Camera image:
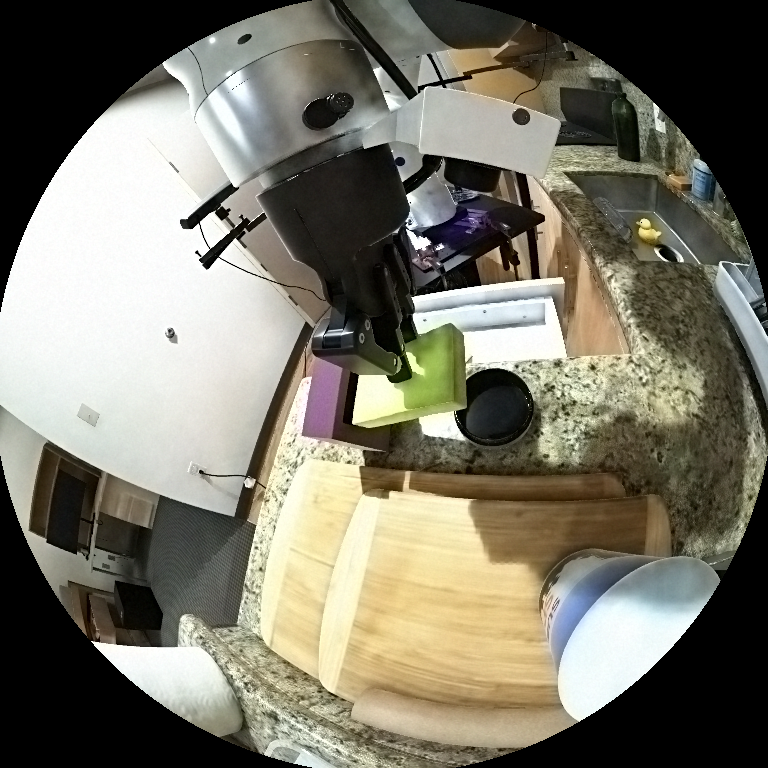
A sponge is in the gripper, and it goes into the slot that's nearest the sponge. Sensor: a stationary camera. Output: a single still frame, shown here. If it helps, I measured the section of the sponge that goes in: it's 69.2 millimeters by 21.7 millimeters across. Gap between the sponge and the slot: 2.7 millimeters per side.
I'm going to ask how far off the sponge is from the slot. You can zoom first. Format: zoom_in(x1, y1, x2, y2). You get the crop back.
zoom_in(290, 250, 530, 490)
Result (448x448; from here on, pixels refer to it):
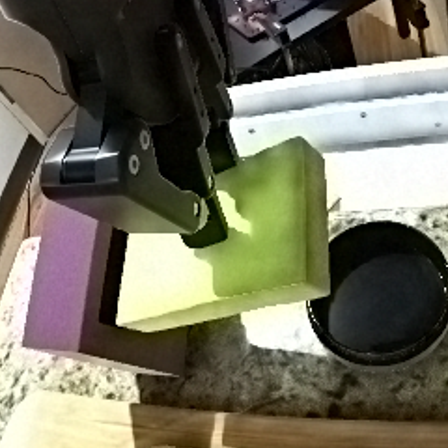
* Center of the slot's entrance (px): (121, 262)
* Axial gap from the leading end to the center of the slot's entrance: 11 mm
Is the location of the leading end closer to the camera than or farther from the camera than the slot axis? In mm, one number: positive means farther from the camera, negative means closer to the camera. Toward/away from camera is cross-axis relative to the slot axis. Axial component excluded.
-1
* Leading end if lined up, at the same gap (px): (137, 261)
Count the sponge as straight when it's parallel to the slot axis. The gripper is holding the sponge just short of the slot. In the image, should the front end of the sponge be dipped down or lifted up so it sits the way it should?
up
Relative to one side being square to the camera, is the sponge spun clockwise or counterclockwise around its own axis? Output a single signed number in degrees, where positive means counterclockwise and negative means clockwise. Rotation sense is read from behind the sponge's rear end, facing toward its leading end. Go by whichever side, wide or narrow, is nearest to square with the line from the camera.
-31
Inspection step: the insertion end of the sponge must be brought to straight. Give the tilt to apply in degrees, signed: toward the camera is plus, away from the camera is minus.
17°
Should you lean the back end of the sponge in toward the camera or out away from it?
away
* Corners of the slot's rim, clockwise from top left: (117, 193), (141, 210), (125, 331), (97, 322)
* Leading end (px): (137, 270)
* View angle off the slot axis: 56°
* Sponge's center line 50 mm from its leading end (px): (202, 250)
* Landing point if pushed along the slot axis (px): (120, 271)
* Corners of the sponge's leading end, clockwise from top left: (129, 209), (157, 222), (144, 333), (114, 324)
